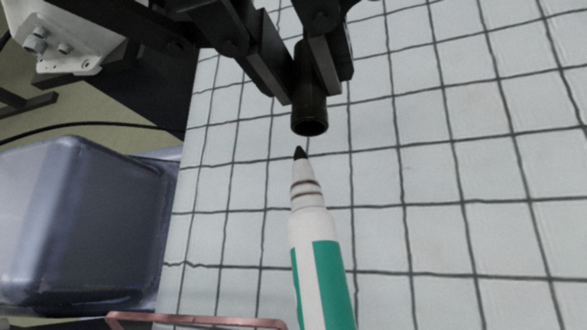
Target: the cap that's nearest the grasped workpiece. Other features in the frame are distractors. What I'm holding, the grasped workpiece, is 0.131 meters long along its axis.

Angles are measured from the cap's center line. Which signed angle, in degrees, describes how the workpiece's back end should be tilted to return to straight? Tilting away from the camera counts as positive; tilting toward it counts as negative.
+9°

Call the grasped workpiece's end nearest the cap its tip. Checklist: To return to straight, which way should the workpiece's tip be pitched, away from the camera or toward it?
The tip should be pitched 9° toward the camera.

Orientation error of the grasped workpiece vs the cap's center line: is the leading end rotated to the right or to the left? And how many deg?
Left, 8°

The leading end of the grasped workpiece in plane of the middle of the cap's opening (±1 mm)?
No
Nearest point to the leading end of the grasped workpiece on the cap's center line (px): (309, 149)
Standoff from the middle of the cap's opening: 9.8 mm
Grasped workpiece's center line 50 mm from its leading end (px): (319, 278)

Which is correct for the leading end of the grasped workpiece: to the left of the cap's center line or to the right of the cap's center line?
Left

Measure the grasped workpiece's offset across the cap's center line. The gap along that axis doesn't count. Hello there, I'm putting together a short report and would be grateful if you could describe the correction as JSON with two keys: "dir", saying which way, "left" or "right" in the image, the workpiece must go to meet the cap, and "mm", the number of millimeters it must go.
{"dir": "right", "mm": 4.6}

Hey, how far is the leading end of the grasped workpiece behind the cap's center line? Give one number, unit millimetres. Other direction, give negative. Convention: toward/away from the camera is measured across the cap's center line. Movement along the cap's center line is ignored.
-3.0
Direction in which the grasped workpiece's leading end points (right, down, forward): [-0.12, -0.84, 0.53]
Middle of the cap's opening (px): (309, 128)
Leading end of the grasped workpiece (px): (298, 146)
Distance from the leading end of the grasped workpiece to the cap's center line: 5.5 mm
